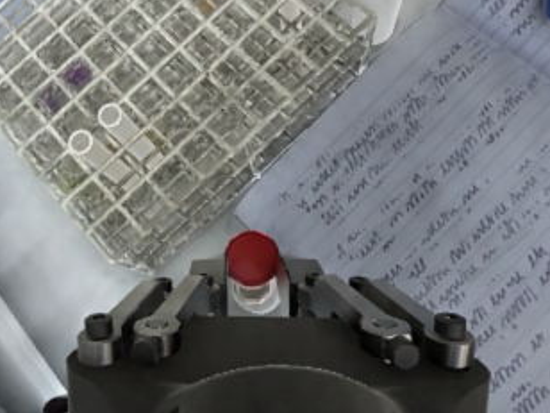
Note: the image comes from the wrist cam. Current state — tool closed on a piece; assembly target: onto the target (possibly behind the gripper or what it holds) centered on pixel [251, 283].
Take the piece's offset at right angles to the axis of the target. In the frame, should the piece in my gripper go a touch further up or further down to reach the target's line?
down
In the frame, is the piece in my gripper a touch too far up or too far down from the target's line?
up
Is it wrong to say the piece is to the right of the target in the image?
No
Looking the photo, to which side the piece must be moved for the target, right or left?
Left
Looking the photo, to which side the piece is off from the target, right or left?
Right
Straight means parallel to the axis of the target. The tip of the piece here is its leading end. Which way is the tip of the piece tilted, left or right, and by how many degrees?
Left, 6 degrees
